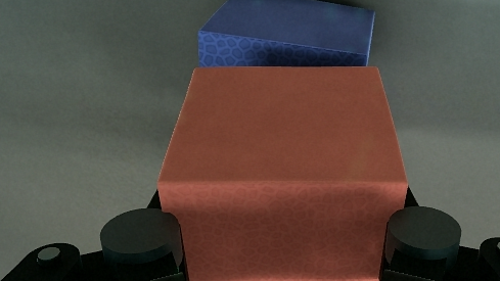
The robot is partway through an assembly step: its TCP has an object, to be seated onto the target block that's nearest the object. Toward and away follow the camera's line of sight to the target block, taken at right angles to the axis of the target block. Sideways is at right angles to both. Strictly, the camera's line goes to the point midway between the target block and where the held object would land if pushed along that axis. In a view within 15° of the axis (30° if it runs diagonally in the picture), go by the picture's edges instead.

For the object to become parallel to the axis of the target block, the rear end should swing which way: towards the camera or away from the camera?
Towards
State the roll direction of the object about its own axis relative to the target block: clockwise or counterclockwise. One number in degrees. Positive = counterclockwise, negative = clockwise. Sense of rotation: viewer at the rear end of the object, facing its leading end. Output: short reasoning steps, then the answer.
Across its leading end, its midline runs from (200, 139) to (369, 140)
Matched to the target block, that would run from (200, 136) to (368, 144)
So it's rolled about 3° counterclockwise
Answer: 3
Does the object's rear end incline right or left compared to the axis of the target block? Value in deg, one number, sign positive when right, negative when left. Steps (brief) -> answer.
Leading end at (285, 140)
50 mm back along its center line: (286, 241)
If it were straight, that would be at (251, 224)
The difference has a component of 39.1 px right
At about 3.52 px/mm, that's 39.1 / 3.52 = 11.1 mm
Its rear end leans asin(11.1 / 50) = 13° that way, so its leading end points left
Answer: 13
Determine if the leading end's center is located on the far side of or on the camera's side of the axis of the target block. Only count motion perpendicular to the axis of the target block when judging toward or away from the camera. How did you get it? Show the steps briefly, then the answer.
Leading end at (285, 140), target block at (276, 119)
Gap along the axis ≈ 9.7 mm
Pushed straight on, it lands at (290, 128)
Its miss has a component of 2.0 px away from the camera
Scale that way ≈ 2.34 px/mm
Offset = 2.0 / 2.34 = 0.9 mm
Answer: Far side
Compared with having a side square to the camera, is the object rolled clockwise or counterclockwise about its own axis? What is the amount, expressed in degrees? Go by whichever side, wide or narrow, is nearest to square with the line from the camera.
0°
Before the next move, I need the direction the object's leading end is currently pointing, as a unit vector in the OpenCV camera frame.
[-0.06, -0.61, 0.79]
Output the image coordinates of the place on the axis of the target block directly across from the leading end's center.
(271, 131)
